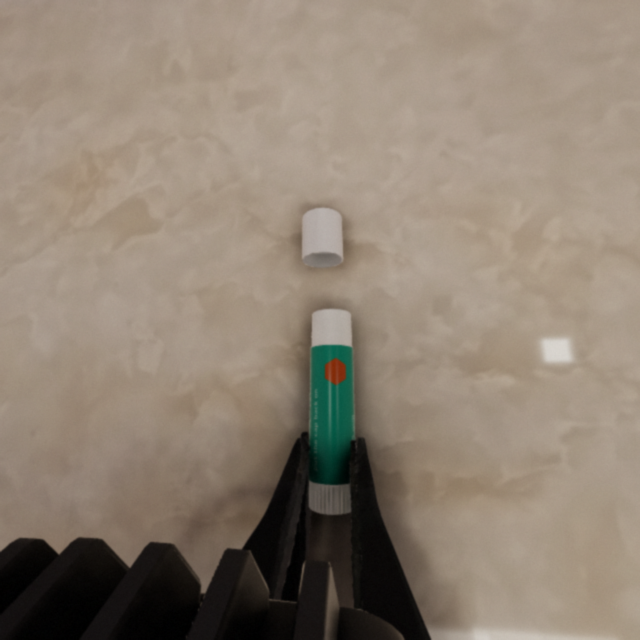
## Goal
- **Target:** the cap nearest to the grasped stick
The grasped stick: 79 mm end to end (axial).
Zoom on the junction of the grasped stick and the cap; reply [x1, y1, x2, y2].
[170, 150, 460, 440]
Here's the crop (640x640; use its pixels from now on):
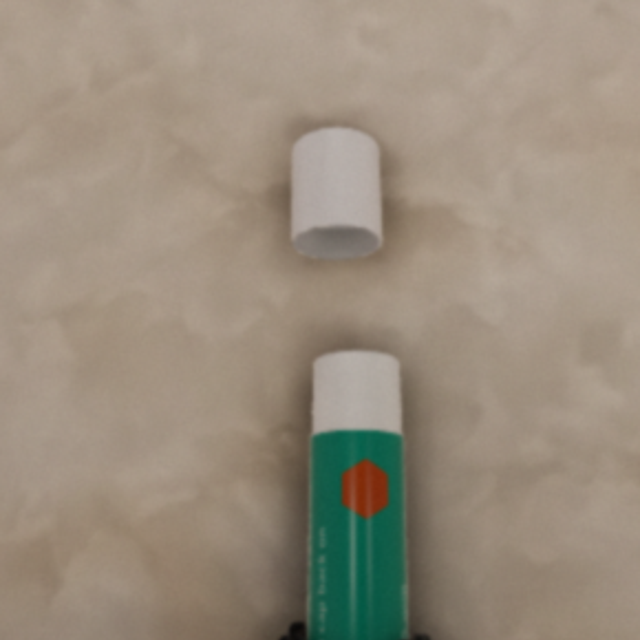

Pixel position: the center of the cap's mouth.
[336, 243]

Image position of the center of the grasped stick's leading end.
[356, 362]

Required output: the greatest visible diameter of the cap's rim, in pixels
85 px

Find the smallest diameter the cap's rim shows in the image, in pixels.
33 px

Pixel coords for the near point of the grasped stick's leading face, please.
[356, 349]

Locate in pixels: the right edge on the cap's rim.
[380, 242]

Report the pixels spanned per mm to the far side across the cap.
1.8

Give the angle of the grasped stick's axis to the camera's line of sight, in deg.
73.5 deg

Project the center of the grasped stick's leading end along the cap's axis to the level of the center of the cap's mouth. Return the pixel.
[354, 246]

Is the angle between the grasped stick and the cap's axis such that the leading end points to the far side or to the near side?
Far side

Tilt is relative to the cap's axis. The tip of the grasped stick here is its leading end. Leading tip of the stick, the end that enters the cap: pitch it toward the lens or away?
Toward the lens

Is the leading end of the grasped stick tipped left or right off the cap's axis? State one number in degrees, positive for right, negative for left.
0.9

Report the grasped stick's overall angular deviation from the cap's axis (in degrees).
4.1 deg

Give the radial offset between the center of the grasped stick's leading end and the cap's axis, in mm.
4.1 mm
